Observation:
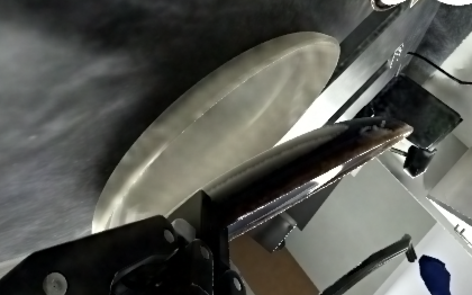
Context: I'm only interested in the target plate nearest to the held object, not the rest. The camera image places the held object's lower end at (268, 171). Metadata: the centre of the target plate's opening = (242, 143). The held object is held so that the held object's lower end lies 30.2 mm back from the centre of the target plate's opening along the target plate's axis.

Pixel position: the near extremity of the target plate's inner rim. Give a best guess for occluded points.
(212, 106)
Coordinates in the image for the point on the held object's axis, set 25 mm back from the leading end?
(281, 203)
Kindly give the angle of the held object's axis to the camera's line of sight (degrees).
82°
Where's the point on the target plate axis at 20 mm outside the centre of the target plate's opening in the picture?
(258, 162)
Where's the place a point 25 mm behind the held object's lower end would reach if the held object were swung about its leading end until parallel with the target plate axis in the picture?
(289, 197)
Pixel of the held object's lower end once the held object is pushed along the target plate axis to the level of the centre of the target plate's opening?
(244, 142)
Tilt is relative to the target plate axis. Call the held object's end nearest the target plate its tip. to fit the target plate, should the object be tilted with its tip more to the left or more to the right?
left
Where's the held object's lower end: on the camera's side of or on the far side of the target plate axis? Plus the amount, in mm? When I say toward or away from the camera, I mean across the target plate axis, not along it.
Unclear from this view: somewhere between 12.0 mm to the camera's side and 5.0 mm to the far side. I'd look again from closer, or from another side.
